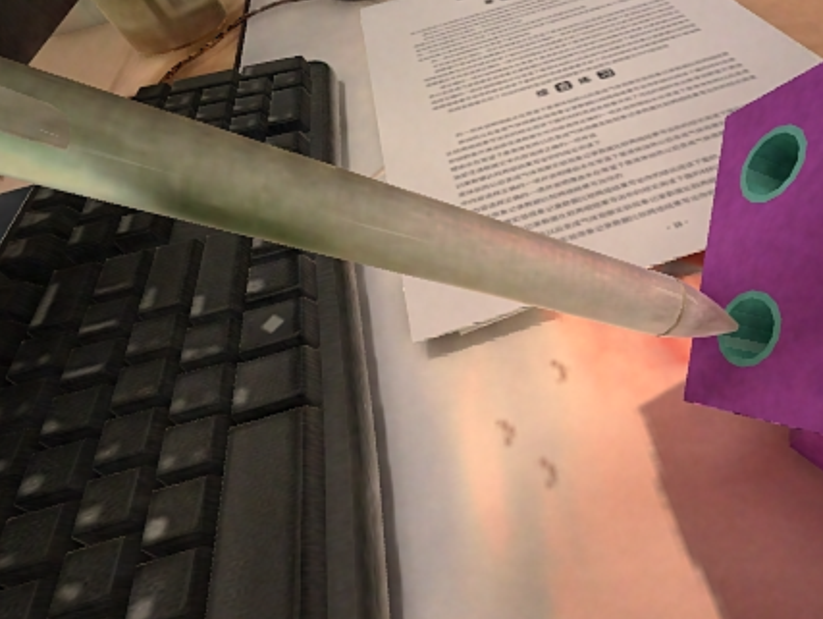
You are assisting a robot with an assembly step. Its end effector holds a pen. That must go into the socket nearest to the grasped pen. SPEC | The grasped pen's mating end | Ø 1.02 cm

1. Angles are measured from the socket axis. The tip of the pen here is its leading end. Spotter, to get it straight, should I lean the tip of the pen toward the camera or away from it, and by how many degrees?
Toward the camera, 4°
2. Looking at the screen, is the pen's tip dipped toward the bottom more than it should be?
Yes
